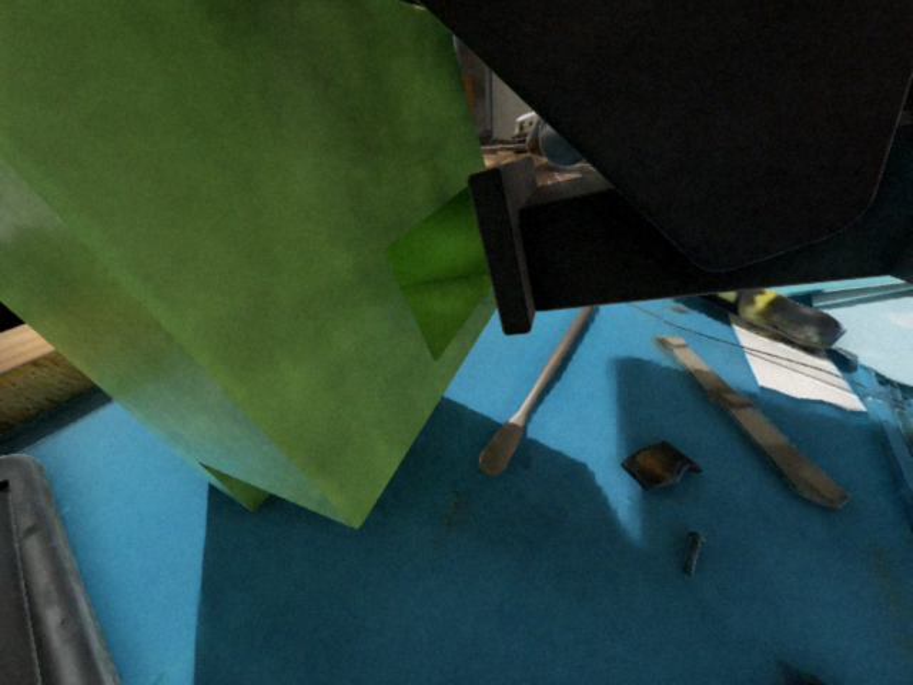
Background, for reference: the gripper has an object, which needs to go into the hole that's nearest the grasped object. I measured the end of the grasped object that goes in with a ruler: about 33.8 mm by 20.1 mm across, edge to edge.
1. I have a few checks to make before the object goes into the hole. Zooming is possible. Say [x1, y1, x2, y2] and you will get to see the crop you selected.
[260, 0, 690, 430]
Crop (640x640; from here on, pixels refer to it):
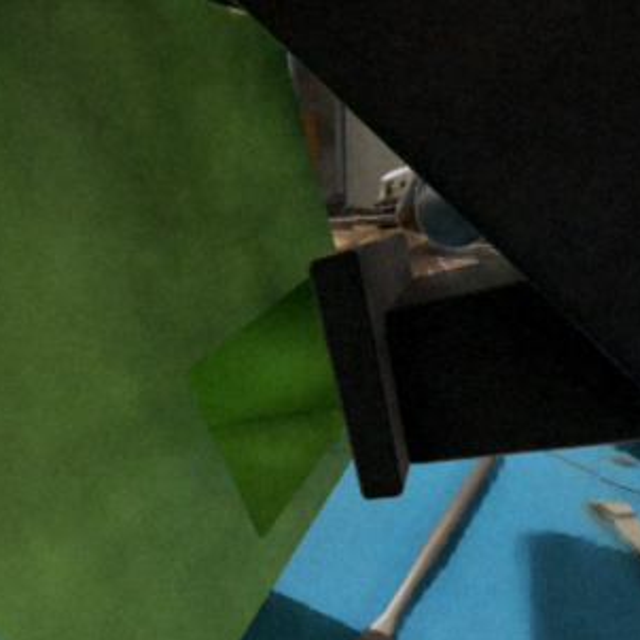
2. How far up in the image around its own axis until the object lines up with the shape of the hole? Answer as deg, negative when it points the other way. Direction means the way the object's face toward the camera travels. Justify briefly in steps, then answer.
Across its leading end, its midline runs from (351, 241) to (388, 433)
Matched to the hole, that would run from (349, 242) to (390, 429)
So it's rolled about 7° up in the image
=> -7
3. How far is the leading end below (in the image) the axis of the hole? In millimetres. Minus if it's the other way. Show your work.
Leading end at (371, 345), hole at (294, 389)
Gap along the axis ≈ 11.7 mm
Pushed straight in, it lands at (279, 366)
Its miss has a component of 26.1 px up in the image
Scale that way ≈ 8.49 px/mm
Offset = 26.1 / 8.49 = 3.1 mm
=> -3.1
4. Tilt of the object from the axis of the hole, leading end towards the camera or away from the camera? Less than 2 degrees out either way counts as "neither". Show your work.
If it were straight, the object would be seen about 70° from end-on
It's seen about 78° from end-on
Its tail end leans 78 - 70 = 8° away from the camera, so its leading end points towards the camera
=> towards
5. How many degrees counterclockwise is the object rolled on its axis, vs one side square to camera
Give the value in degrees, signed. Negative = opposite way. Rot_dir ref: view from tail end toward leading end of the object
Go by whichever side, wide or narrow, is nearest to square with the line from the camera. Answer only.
9
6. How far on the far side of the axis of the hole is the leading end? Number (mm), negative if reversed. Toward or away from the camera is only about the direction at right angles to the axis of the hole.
-2.4
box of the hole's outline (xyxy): [177, 270, 358, 541]
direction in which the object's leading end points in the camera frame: [-0.91, 0.08, 0.41]
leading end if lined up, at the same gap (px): (383, 373)
